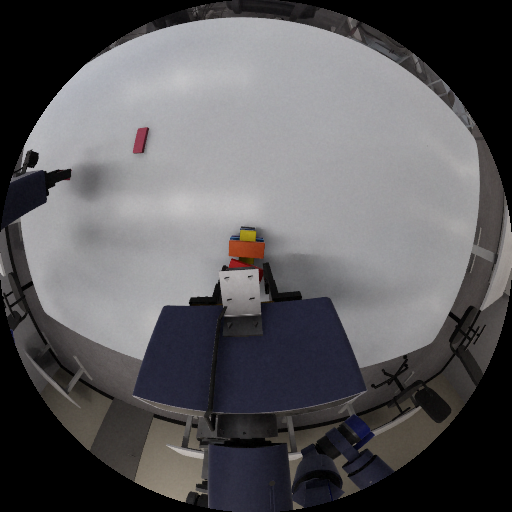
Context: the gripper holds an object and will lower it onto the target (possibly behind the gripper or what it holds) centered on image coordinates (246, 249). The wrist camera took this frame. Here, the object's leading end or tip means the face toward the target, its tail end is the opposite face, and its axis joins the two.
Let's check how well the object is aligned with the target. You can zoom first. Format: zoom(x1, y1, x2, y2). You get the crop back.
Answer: zoom(190, 210, 290, 310)
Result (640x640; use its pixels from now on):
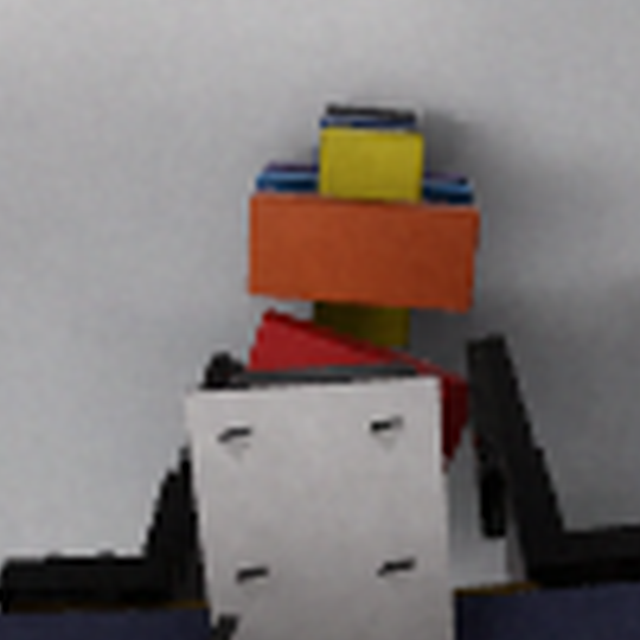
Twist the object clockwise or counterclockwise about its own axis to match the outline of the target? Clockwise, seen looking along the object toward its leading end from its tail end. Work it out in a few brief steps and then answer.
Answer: Across its leading end, its midline runs from (251, 352) to (460, 422)
Matched to the target, that would run from (246, 379) to (467, 395)
So it's rolled about 15° clockwise
So: Counterclockwise
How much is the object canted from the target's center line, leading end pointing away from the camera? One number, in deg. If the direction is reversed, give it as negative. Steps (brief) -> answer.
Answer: Leading end at (356, 387)
10 mm back along its center line: (355, 406)
If it were straight, that would be at (355, 408)
The difference has a component of 2.2 px toward the camera
At about 4.93 px/mm, that's 2.2 / 4.93 = 0.4 mm
Its tail end leans asin(0.4 / 10) = 2° that way, so its leading end points away from the camera
So: 2
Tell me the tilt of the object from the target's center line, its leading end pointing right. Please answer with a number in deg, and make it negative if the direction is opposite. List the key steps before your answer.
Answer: Leading end at (356, 387)
10 mm back along its center line: (355, 406)
If it were straight, that would be at (355, 408)
The difference has a component of 0.4 px left
At about 5.41 px/mm, that's 0.4 / 5.41 = 0.1 mm
Its tail end leans asin(0.1 / 10) = 1° that way, so its leading end points right
So: 1
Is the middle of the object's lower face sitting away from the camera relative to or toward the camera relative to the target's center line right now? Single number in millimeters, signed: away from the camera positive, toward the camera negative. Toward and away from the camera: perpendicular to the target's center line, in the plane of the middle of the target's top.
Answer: 26.0
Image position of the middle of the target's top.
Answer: (361, 255)
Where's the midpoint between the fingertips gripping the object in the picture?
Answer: (360, 381)
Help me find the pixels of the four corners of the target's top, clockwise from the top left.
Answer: (248, 196), (482, 212), (472, 314), (244, 298)
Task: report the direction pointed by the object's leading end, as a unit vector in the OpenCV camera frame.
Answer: [-0.02, -0.27, 0.96]
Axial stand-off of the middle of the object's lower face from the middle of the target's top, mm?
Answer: Can't tell exactly from this far: about 0 to 17 mm. A closer look would settle it.
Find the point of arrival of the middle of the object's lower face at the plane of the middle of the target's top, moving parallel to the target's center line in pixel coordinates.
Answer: (357, 384)
